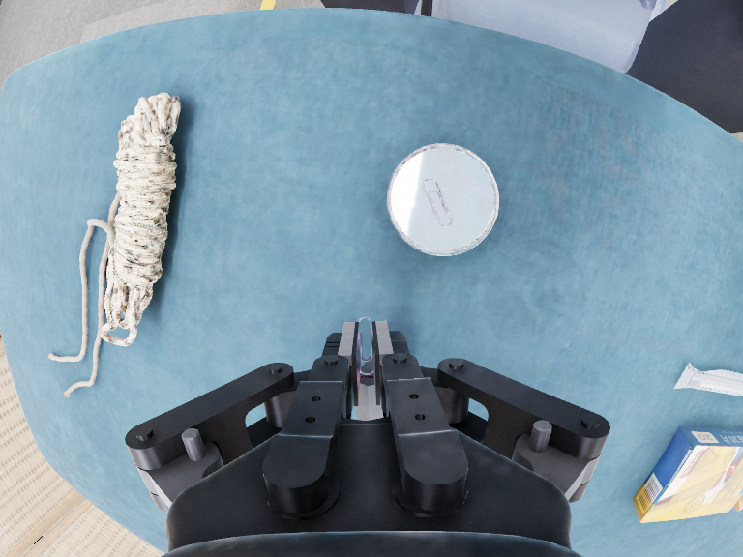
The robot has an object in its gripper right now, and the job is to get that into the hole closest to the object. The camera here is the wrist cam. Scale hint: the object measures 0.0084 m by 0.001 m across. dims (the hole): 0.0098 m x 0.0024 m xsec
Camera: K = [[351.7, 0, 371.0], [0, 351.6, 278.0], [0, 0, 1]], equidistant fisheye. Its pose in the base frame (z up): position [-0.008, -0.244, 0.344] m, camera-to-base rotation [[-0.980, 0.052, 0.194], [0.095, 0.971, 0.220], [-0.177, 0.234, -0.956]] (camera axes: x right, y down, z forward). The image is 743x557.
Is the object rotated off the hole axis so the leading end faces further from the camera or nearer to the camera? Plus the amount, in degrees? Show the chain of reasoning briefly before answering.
If it were straight, the object would be seen about 61° from end-on
It's seen about 69° from end-on
Its rear end leans 69 - 61 = 8° further from the camera, so its leading end points nearer to the camera
=> 8 deg nearer

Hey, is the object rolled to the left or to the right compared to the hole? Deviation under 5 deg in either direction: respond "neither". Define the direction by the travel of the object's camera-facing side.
Right

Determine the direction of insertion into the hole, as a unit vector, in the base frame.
[0.06, 1.00, 0.00]

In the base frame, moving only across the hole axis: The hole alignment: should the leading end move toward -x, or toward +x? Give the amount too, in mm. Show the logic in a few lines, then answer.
Move to the right ≈ 1.7 mm, along [-0.98, 0.06, -0.20]
Move further from the camera ≈ 0.3 mm, along [0.20, -0.01, -0.98]
x: 1.7 × -0.98 + 0.3 × 0.2 = -1.6 mm
=> 1.6 mm -x

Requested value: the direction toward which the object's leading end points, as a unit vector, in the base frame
[0.04, 0.99, 0.14]

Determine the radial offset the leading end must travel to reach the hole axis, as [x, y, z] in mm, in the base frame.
[-1.6, 0.1, -0.6]

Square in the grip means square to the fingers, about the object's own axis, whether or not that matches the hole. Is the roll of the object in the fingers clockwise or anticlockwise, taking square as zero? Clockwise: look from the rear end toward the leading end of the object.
Anticlockwise

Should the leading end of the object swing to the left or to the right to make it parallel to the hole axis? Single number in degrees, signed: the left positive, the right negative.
0

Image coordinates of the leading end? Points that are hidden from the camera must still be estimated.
(367, 375)

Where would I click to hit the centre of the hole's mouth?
(371, 377)

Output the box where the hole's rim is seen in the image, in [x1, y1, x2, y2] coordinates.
[360, 375, 381, 378]

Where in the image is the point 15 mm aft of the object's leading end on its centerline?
(366, 345)

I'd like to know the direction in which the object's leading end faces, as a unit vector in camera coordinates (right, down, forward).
[0.03, 1.00, 0.09]

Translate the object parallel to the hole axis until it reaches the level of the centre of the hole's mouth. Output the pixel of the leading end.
(367, 377)
